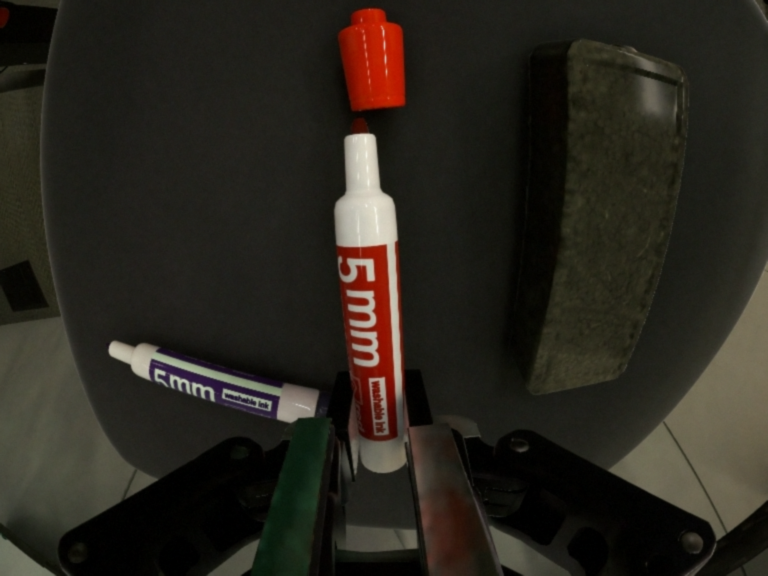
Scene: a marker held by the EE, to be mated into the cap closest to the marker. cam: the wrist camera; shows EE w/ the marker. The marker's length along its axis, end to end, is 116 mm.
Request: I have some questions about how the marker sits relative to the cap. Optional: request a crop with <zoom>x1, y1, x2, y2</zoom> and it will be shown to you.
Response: <zoom>280, 70, 430, 220</zoom>
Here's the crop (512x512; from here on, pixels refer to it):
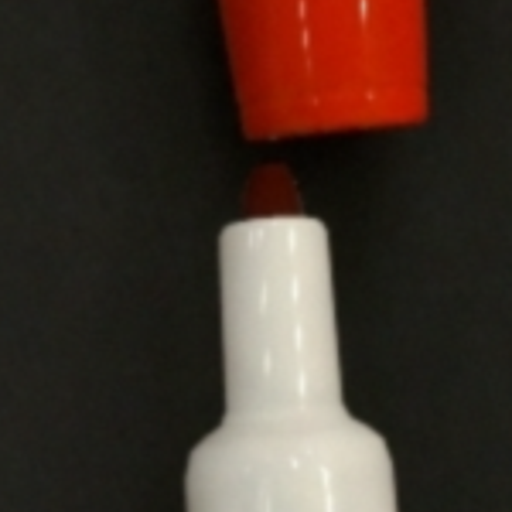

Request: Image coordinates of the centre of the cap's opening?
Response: (336, 130)

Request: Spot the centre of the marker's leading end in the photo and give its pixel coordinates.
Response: (268, 166)

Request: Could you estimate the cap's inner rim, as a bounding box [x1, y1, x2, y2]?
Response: [256, 123, 416, 140]

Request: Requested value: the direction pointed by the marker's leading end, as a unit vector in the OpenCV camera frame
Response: [-0.06, -0.96, -0.29]

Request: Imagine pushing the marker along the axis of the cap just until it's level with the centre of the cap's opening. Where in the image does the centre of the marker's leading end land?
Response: (265, 138)

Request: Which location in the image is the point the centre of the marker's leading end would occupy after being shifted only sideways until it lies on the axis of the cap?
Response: (339, 157)

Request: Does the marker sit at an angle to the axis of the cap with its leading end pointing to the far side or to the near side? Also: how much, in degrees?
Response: 12° to the far side

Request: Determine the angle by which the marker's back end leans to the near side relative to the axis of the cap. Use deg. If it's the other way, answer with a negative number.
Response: 12
